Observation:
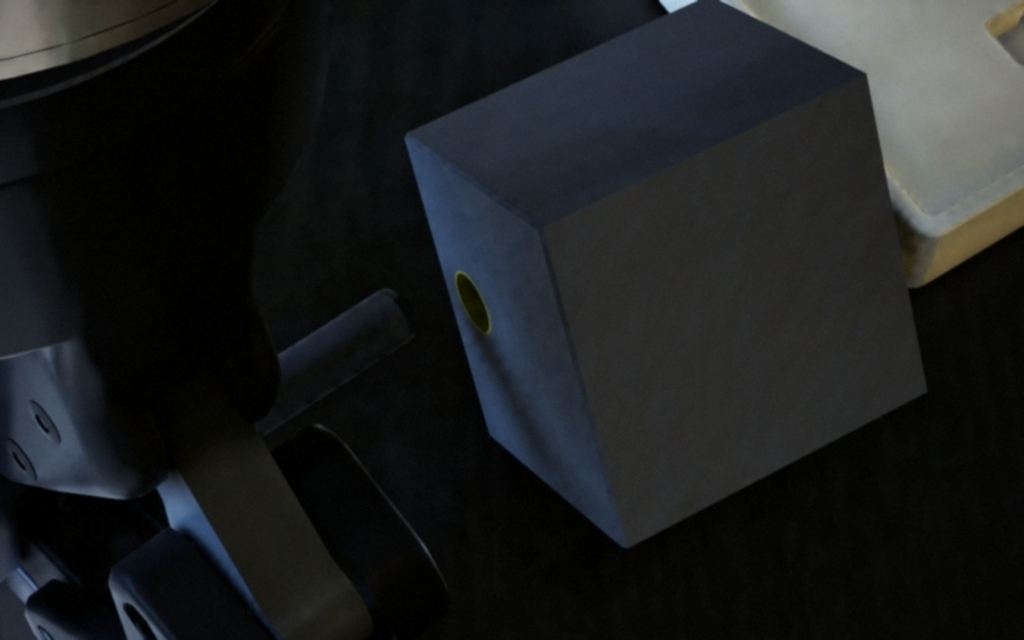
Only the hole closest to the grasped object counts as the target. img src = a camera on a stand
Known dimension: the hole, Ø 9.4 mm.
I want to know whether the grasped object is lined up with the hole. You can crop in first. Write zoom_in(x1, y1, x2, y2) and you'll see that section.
zoom_in(170, 110, 530, 470)
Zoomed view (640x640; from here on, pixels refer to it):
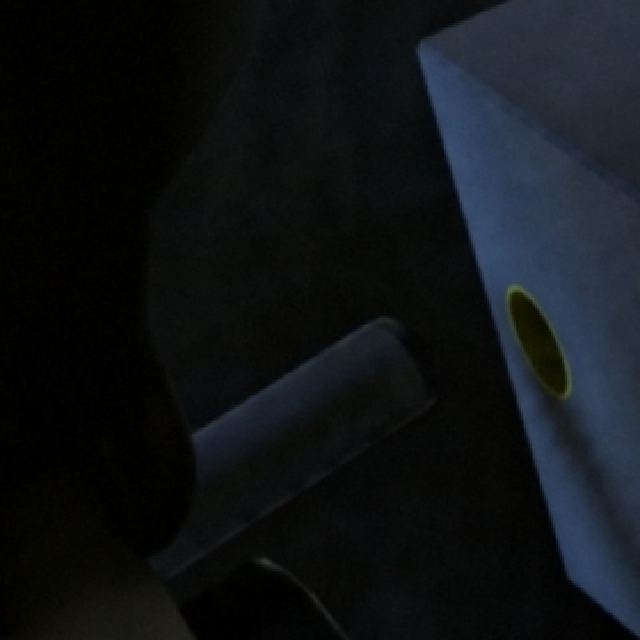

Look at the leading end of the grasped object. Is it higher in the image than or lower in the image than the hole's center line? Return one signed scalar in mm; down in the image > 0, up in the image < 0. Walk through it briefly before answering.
Leading end at (426, 348), hole at (538, 342)
Gap along the axis ≈ 8.0 mm
Pushed straight in, it lands at (511, 307)
Its miss has a component of 43.2 px up in the image
Scale that way ≈ 12.24 px/mm
Offset = 43.2 / 12.24 = 3.5 mm
Answer: -3.5

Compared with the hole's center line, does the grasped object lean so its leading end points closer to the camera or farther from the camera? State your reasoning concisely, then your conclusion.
If it were straight, the grasped object would be seen about 74° from end-on
It's seen about 64° from end-on
Its back end leans 74 - 64 = 10° closer to the camera, so its leading end points farther from the camera
Answer: farther

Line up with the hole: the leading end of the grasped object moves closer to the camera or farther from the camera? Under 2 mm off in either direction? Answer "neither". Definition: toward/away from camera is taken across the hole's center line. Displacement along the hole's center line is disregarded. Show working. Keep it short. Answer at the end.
Leading end at (426, 348), hole at (538, 342)
Gap along the axis ≈ 8.0 mm
Pushed straight in, it lands at (511, 307)
Its miss has a component of 9.2 px farther from the camera
Scale that way ≈ 3.61 px/mm
Offset = 9.2 / 3.61 = 2.5 mm
Answer: closer

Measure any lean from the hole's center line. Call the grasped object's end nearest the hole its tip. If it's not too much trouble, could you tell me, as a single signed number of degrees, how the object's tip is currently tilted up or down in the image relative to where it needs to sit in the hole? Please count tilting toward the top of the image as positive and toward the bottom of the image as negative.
+7°

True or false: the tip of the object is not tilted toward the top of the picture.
False
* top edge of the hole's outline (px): (513, 290)
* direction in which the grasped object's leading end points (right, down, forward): [0.74, -0.49, 0.47]
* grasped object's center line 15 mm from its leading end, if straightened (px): (264, 425)
